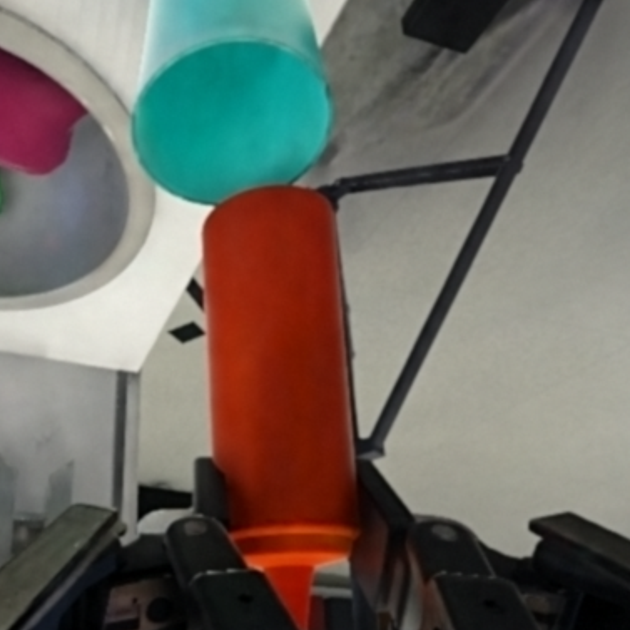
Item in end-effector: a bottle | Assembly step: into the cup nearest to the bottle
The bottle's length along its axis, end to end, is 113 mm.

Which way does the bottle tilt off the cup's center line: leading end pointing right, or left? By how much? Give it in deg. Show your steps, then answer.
Leading end at (266, 224)
50 mm back along its center line: (276, 396)
If it were straight, that would be at (273, 387)
The difference has a component of 3.1 px right
At about 4.06 px/mm, that's 3.1 / 4.06 = 0.8 mm
Its back end leans asin(0.8 / 50) = 1° that way, so its leading end points left
=> 1 degree left

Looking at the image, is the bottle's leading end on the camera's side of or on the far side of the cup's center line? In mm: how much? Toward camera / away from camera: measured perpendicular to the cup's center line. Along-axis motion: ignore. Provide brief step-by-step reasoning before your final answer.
Leading end at (266, 224), cup at (229, 134)
Gap along the axis ≈ 6.2 mm
Pushed straight in, it lands at (265, 206)
Its miss has a component of 76.1 px away from the camera
Scale that way ≈ 2.97 px/mm
Offset = 76.1 / 2.97 = 25.6 mm
=> 25.6 mm to the far side

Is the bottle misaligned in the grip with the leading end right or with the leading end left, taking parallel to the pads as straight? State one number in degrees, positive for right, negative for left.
-2

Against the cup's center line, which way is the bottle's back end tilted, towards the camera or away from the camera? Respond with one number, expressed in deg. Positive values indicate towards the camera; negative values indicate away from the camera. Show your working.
If it were straight, the bottle would be seen about 49° from end-on
It's seen about 56° from end-on
Its back end leans 56 - 49 = 7° away from the camera, so its leading end points towards the camera
=> -7

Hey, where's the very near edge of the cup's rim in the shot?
(223, 42)

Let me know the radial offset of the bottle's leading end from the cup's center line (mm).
26.9
